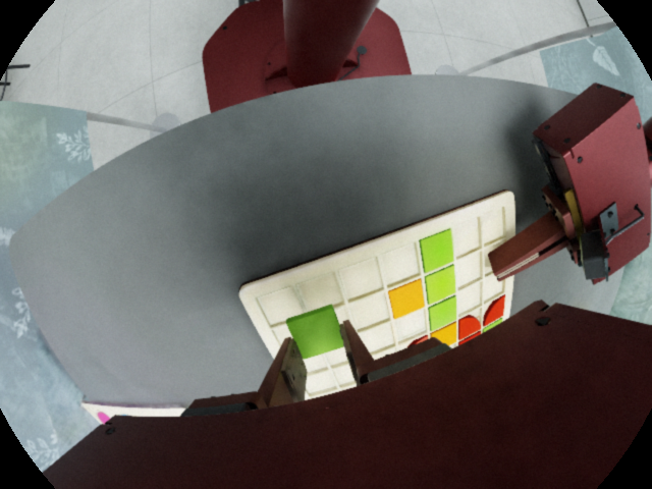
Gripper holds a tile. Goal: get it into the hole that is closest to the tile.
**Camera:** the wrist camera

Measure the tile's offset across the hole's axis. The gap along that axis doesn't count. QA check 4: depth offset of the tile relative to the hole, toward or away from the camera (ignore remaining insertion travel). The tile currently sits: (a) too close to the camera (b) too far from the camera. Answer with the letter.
b
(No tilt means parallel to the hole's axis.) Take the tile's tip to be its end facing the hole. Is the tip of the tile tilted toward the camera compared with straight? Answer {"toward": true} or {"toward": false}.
{"toward": false}
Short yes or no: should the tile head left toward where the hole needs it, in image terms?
No
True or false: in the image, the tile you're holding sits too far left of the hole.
True
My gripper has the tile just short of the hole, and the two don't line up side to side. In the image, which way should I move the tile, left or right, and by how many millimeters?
Right, 6.5 mm
